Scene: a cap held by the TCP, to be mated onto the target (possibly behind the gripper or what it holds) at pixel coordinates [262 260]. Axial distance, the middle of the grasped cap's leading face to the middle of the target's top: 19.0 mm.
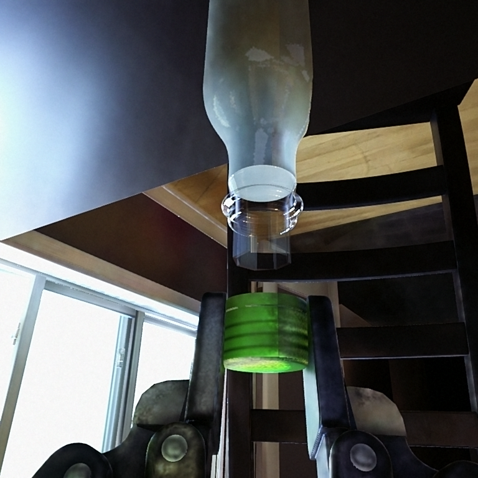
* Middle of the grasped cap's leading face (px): (264, 305)
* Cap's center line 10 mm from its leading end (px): (264, 339)
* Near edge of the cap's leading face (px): (264, 291)
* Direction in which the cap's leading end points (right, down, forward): [0.02, -0.90, 0.43]
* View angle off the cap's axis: 74°
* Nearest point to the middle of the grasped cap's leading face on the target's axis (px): (262, 315)
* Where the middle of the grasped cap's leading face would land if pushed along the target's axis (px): (264, 247)
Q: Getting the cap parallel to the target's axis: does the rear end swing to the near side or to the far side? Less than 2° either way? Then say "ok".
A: ok
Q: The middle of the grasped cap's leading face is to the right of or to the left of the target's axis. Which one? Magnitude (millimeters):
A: 0.6 mm right
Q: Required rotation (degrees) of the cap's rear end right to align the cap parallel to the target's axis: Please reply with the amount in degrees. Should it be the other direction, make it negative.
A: 0
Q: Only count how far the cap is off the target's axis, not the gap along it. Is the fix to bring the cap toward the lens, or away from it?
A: Away from the lens, 11.2 mm.
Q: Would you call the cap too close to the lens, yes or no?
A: Yes
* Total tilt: 1°
